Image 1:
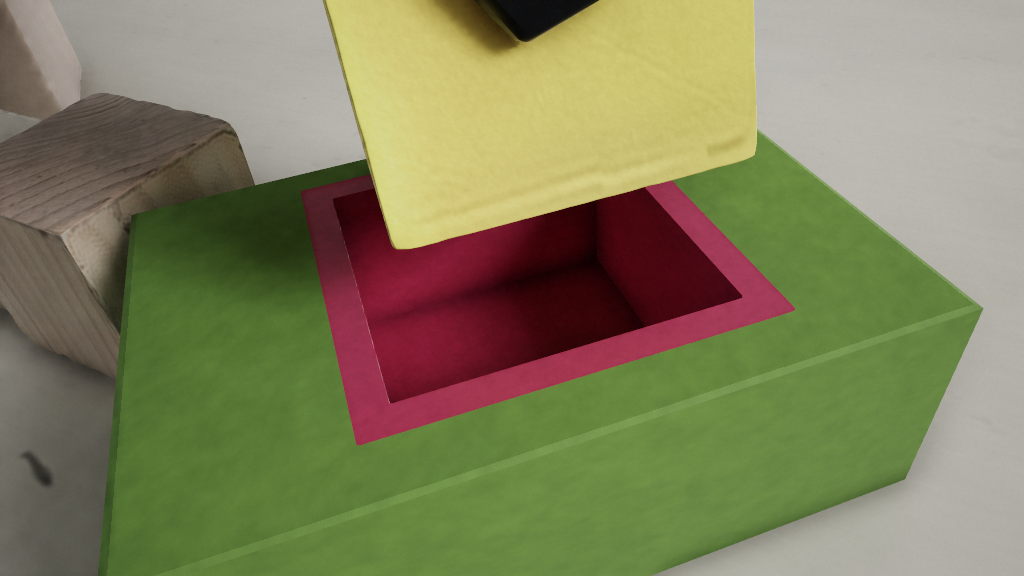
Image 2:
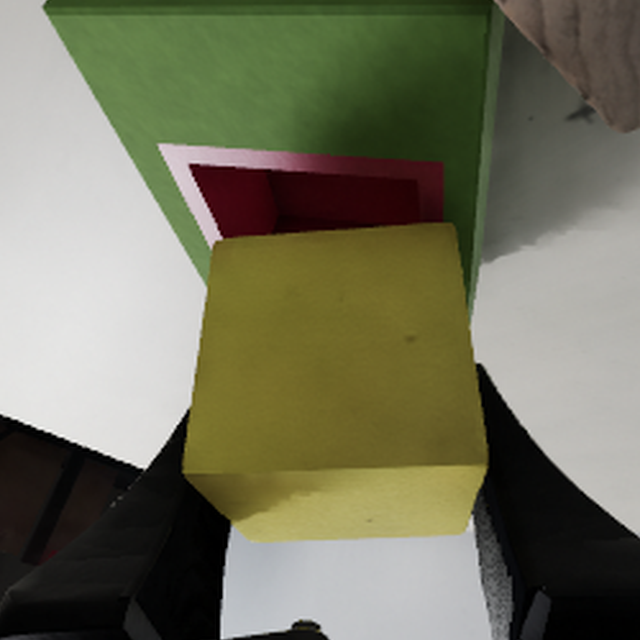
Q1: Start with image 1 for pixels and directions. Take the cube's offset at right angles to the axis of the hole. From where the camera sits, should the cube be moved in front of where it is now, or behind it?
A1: in front
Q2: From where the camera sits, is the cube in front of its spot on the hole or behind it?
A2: behind
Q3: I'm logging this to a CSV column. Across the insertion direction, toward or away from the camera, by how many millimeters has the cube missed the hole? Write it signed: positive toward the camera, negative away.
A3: -11.1
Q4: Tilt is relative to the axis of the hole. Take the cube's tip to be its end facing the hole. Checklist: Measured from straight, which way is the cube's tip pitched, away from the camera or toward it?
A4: The tip is pitched 14° toward the camera.
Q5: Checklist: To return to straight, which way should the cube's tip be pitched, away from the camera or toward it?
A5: The tip should be pitched 14° away from the camera.
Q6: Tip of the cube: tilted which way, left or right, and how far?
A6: 5° to the right
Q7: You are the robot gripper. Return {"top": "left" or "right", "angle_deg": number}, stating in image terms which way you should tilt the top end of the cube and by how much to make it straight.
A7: {"top": "right", "angle_deg": 5}
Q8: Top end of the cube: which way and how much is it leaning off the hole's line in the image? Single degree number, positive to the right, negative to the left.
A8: -5°
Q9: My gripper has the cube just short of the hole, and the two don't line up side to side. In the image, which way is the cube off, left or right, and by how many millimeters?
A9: Right, 4.5 mm
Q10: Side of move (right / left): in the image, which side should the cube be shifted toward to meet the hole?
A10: Left
